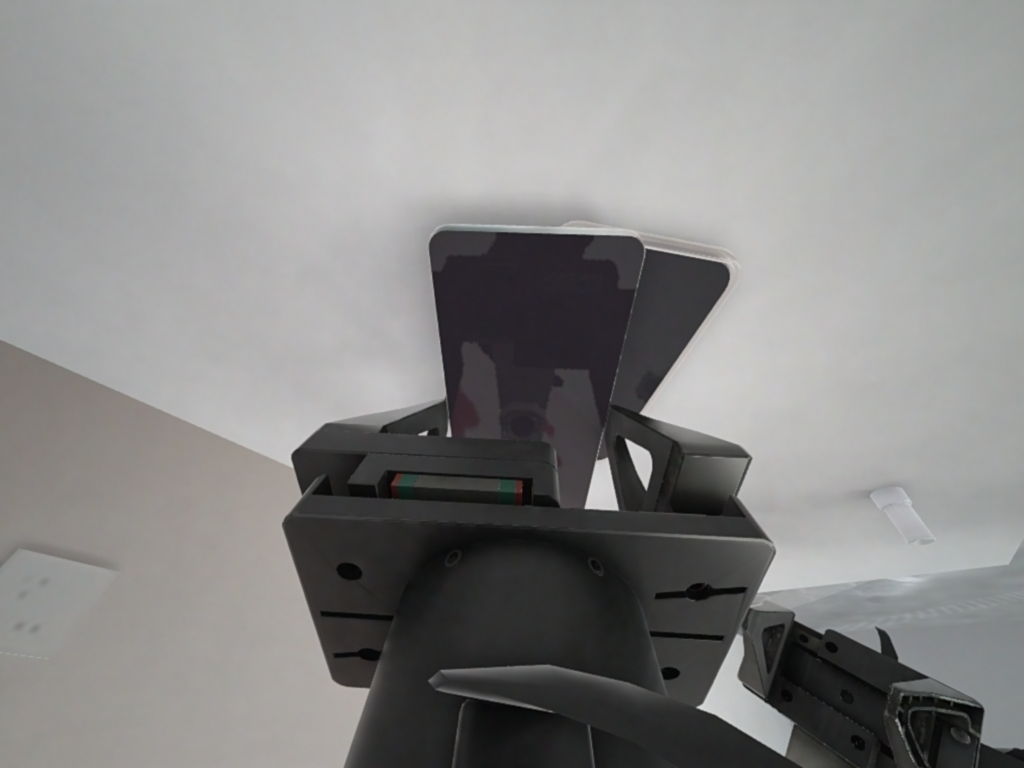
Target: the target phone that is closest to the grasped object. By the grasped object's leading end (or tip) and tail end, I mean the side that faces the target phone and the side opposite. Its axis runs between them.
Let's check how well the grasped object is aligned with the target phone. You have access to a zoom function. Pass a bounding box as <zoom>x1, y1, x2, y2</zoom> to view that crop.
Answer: <zoom>220, 180, 790, 750</zoom>
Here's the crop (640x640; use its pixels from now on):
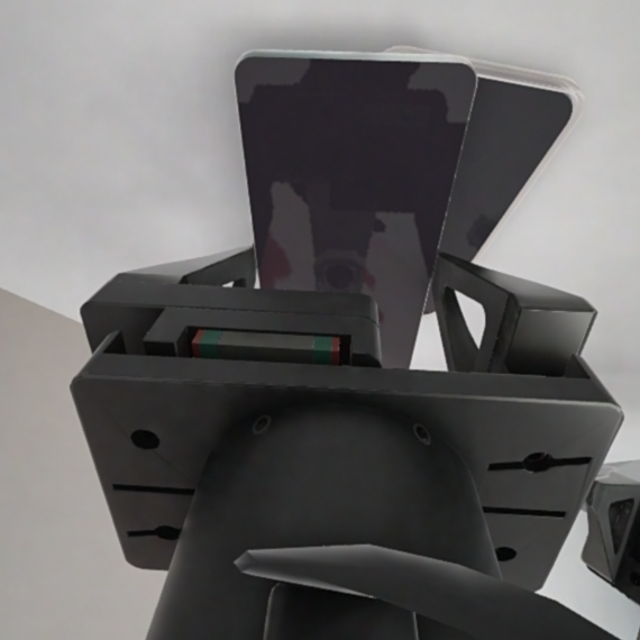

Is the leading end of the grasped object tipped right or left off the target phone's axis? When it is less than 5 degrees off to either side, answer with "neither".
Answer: neither

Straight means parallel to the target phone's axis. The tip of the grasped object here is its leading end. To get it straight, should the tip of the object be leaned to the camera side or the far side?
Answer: Lean it 10° to the camera side.

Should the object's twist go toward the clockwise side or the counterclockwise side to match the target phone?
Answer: clockwise

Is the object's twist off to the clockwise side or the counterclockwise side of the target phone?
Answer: counterclockwise

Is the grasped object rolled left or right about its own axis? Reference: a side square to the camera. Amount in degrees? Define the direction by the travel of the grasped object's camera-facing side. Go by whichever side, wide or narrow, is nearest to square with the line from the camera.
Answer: right, 1 degree

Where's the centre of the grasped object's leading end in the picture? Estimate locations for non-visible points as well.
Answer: [344, 254]

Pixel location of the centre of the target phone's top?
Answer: [416, 227]

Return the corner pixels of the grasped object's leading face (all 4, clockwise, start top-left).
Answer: [236, 47], [475, 54], [404, 370], [272, 363]

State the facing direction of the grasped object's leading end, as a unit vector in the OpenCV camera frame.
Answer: [0.05, -0.60, 0.80]

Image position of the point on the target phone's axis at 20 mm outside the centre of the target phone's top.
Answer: [422, 260]

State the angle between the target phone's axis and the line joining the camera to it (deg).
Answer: 47 degrees

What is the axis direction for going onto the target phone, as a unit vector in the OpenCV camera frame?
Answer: [0.04, -0.73, 0.69]

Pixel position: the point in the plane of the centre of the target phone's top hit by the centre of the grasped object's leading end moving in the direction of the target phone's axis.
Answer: [344, 225]

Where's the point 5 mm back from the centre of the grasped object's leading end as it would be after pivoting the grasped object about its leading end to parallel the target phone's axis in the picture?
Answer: [344, 263]
